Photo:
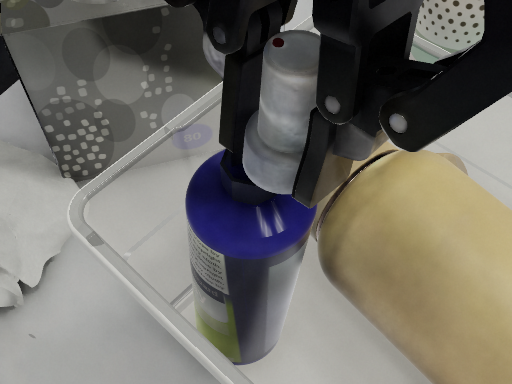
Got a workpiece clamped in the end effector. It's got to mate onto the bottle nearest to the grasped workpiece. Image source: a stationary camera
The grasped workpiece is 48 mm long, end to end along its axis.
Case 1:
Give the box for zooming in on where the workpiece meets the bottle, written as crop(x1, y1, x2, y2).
crop(170, 40, 450, 320)
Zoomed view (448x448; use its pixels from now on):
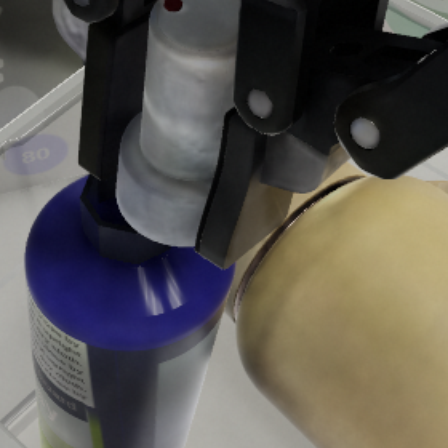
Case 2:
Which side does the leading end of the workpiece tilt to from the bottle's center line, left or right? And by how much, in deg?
1° left
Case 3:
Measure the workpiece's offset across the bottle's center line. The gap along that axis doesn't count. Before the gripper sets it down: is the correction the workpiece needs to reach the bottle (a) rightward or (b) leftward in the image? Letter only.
b
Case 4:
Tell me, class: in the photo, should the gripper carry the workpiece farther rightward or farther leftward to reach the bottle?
It should carry it farther leftward.
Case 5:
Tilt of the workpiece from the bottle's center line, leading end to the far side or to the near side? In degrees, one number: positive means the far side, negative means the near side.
-1
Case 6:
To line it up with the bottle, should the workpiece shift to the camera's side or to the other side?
the other side
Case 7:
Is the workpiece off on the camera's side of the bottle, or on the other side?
the camera's side
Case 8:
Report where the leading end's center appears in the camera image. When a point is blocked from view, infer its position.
(183, 193)
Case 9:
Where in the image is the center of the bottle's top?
(130, 192)
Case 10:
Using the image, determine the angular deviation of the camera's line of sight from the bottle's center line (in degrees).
39
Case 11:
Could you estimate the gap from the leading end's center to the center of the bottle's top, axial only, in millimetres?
12.0
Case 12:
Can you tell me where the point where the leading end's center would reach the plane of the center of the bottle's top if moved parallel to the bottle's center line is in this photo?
(182, 228)
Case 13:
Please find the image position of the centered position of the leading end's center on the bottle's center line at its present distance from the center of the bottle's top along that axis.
(129, 157)
